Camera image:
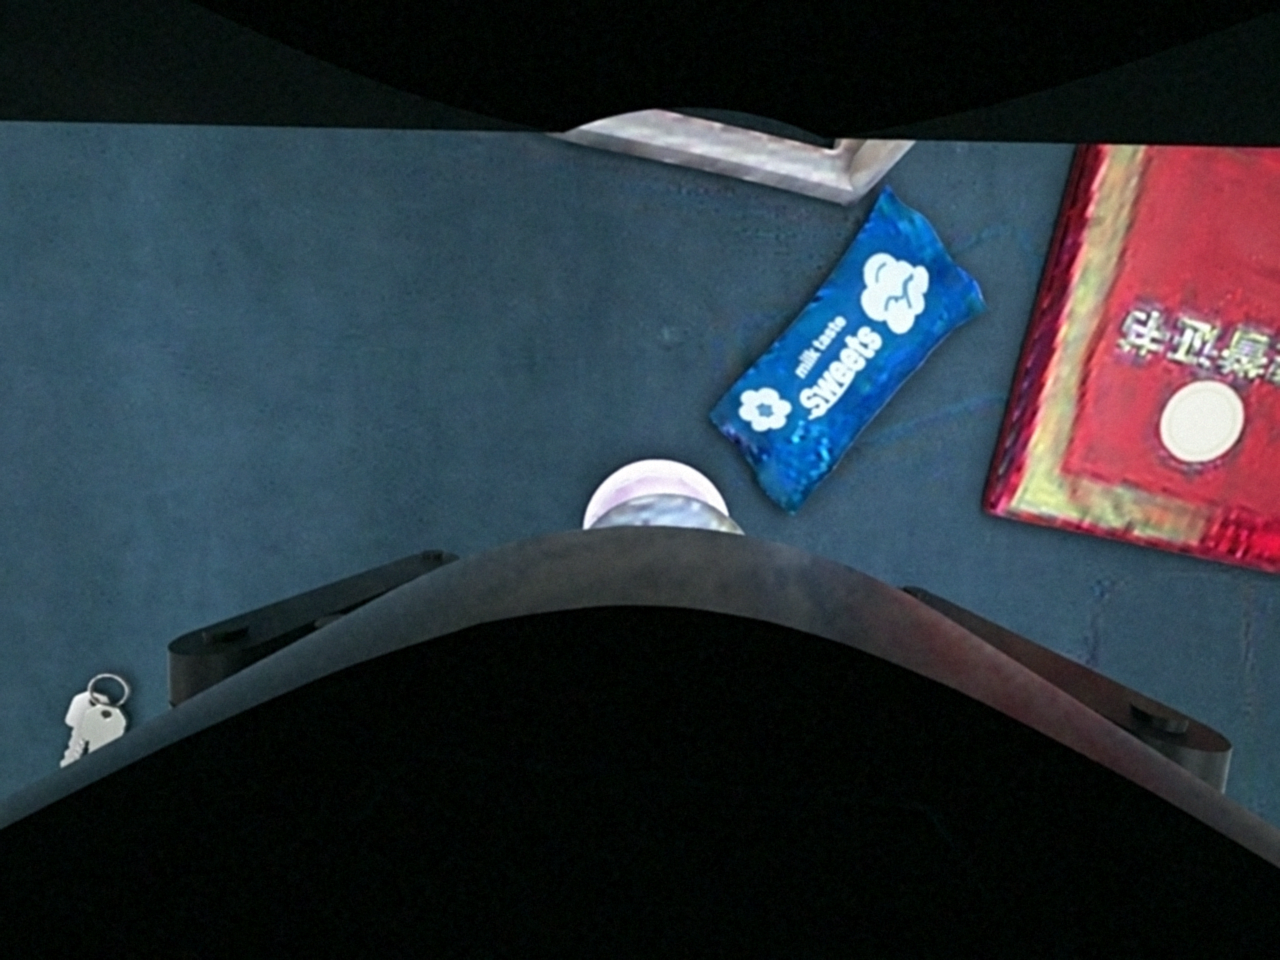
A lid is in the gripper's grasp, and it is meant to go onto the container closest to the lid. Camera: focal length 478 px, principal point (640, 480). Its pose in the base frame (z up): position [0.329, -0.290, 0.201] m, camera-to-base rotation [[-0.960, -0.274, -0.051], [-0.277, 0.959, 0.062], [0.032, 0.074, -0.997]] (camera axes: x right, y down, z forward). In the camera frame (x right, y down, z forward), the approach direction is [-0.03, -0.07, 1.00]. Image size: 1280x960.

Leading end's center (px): (664, 588)
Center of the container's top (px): (658, 541)
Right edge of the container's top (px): (727, 540)
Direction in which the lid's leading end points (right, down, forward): [0.06, -0.10, 0.99]
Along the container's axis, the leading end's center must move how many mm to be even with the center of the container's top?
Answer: Hard to tell when looking along the axis: roughly 24 to 44 mm. A look from the side would help.
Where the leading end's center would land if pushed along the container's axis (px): (656, 560)
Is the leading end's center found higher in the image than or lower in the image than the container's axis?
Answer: Lower
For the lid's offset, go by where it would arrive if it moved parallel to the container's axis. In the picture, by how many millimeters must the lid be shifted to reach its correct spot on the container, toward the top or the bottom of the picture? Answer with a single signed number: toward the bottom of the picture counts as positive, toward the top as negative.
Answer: -7.5 mm
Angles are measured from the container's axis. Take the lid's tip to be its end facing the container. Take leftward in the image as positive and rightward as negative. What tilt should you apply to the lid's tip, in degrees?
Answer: 6°
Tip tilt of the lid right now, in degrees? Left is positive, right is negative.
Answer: -6°
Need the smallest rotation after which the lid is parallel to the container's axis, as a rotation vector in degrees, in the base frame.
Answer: [3, -5, 0]
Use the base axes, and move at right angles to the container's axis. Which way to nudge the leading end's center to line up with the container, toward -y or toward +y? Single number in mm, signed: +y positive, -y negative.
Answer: -7.4
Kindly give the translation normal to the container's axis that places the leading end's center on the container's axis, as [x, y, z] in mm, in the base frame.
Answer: [1.6, -7.4, 0.0]
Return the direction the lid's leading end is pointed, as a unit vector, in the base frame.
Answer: [-0.09, -0.05, -1.00]
